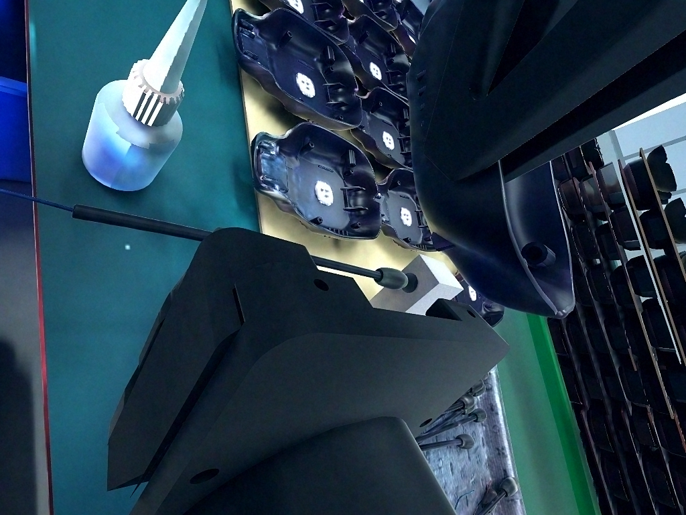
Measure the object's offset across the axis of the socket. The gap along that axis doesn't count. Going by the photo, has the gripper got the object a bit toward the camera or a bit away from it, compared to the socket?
A bit toward the camera, 4.0 mm.

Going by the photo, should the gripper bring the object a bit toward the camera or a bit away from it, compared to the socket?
A bit away from the camera, 4.0 mm.

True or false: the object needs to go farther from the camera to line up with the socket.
True
